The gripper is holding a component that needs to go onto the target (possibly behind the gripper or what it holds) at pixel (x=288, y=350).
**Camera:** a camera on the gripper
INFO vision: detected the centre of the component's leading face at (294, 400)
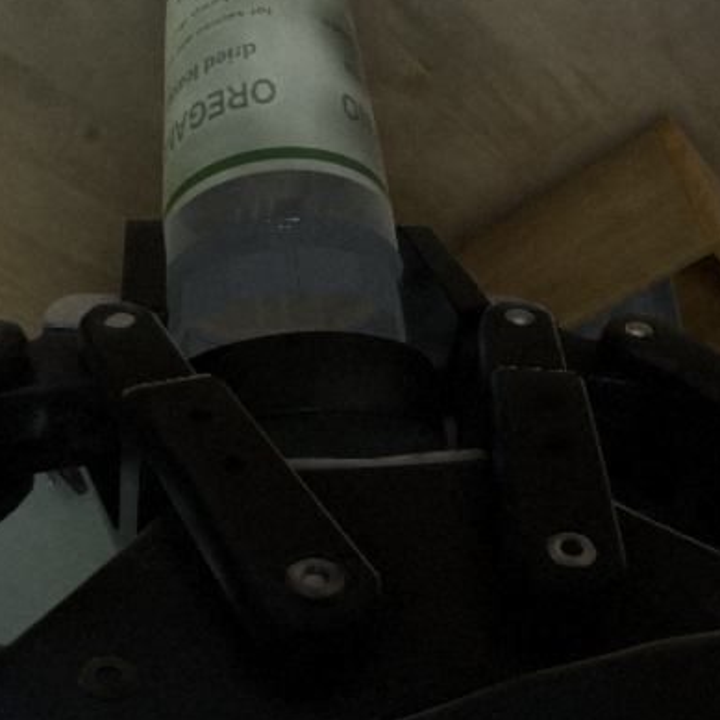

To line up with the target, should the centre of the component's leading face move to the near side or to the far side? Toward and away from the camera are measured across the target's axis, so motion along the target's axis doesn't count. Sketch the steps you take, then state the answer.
Leading end at (294, 400), target at (288, 350)
Gap along the axis ≈ 11.7 mm
Pushed straight on, it lands at (288, 342)
Its miss has a component of 7.6 px to the near side
Scale that way ≈ 2.56 px/mm
Offset = 7.6 / 2.56 = 3.0 mm
Answer: far side
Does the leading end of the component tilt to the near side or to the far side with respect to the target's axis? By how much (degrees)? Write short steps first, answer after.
Leading end at (294, 400)
10 mm back along its center line: (298, 453)
If it were straight, that would be at (298, 453)
The difference has a component of 0.1 px to the near side
At about 2.1 px/mm, that's 0.1 / 2.1 = 0.0 mm
Its tail end leans asin(0.0 / 10) = 0° that way
Answer: 0°
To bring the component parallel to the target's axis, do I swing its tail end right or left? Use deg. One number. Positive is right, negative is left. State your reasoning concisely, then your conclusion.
Leading end at (294, 400)
10 mm back along its center line: (298, 453)
If it were straight, that would be at (298, 453)
The difference has a component of 0.1 px right
At about 5.96 px/mm, that's 0.1 / 5.96 = 0.0 mm
Its tail end leans asin(0.0 / 10) = 0° that way
Answer: 0
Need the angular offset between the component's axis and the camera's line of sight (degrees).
65
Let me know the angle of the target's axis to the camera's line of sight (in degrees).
62
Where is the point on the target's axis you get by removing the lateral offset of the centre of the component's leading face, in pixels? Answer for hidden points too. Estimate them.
(293, 407)
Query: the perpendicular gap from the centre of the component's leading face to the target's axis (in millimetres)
3.0
